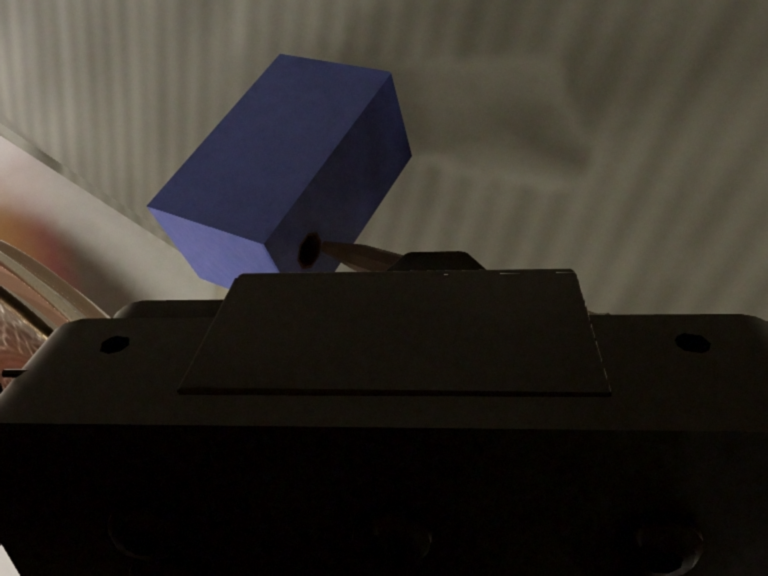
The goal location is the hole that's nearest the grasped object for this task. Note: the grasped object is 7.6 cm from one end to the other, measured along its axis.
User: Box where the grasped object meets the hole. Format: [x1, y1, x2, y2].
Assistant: [270, 180, 410, 320]
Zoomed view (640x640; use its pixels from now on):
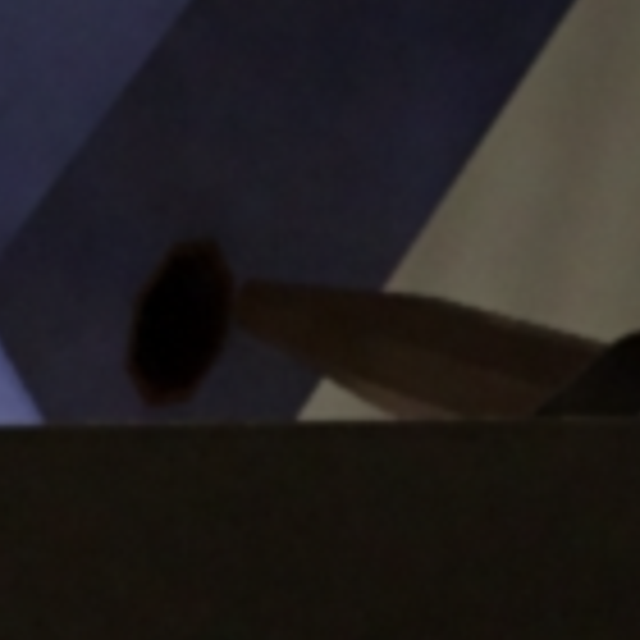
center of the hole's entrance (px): [181, 323]

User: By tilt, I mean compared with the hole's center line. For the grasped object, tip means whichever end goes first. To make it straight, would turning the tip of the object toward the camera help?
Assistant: Yes

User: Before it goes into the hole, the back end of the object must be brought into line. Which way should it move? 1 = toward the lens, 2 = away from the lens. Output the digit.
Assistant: 2
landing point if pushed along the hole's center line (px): [212, 291]
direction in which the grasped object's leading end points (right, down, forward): [-0.80, -0.27, 0.54]
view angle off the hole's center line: 57°

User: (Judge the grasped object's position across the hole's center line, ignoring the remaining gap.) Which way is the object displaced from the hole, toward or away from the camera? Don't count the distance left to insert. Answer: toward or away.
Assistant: away

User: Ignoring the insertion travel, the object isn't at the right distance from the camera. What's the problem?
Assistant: It's too far from the camera.
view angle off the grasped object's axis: 52°
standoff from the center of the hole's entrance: 2.4 mm
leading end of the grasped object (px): [246, 302]
